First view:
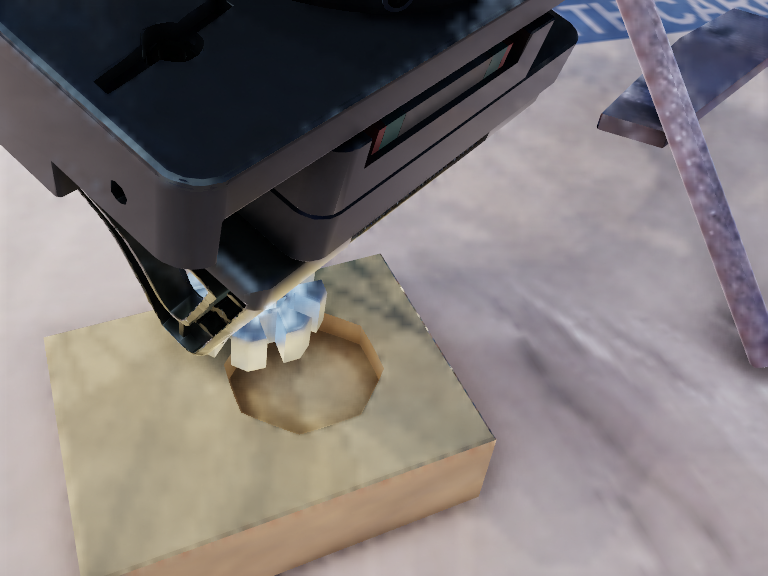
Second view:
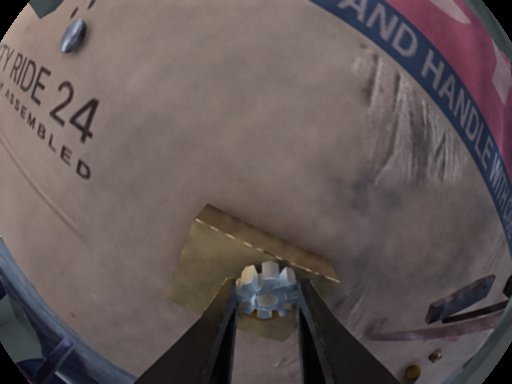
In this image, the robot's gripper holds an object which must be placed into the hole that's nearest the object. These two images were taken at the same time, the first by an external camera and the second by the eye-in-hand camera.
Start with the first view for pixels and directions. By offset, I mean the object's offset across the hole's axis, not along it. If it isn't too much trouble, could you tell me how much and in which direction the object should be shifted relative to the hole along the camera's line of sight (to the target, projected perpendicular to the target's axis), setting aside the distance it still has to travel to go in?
13.2 mm toward the camera
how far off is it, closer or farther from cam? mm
farther, 13.2 mm
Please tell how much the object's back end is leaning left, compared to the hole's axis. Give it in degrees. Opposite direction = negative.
-5
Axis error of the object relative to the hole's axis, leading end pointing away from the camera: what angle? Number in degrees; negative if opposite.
5
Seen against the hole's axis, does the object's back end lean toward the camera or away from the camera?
toward
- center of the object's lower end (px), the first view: [255, 316]
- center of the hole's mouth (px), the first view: [304, 366]
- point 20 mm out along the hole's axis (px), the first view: [303, 309]
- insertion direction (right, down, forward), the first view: [-0.07, 0.70, 0.71]
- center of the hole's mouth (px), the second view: [264, 301]
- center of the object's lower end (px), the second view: [267, 283]
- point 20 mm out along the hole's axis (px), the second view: [265, 326]
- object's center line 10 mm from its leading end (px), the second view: [267, 298]
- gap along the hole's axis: 4.1 mm
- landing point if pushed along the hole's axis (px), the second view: [266, 279]
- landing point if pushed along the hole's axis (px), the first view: [256, 327]
